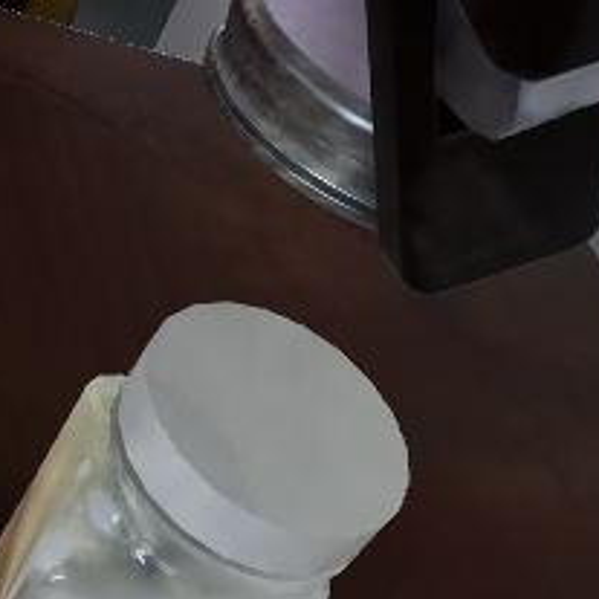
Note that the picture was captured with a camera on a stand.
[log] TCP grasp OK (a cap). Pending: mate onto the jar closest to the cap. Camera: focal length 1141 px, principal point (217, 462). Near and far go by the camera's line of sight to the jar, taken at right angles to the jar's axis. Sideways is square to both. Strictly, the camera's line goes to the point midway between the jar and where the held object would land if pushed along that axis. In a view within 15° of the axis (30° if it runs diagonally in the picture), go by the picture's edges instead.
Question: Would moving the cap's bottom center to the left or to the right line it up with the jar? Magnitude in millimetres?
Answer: Right, 10.5 mm
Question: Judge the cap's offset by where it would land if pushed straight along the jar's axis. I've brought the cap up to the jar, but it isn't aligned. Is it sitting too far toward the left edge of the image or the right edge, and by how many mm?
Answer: The left edge, 10.5 mm
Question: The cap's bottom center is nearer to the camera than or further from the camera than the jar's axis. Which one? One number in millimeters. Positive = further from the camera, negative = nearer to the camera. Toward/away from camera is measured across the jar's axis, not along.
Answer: 9.4
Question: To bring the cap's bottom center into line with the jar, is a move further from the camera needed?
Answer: No
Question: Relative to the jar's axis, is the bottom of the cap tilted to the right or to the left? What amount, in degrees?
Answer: Right, 6°
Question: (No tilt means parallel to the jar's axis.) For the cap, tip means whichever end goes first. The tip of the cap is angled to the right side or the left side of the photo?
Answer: It is angled to the right side.
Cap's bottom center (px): (383, 130)
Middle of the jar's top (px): (283, 412)
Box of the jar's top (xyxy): [145, 302, 409, 537]
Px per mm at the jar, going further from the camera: 4.8
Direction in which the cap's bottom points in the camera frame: [-0.35, 0.64, 0.68]
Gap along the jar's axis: 34.1 mm
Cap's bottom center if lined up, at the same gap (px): (436, 216)
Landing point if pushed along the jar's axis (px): (244, 330)
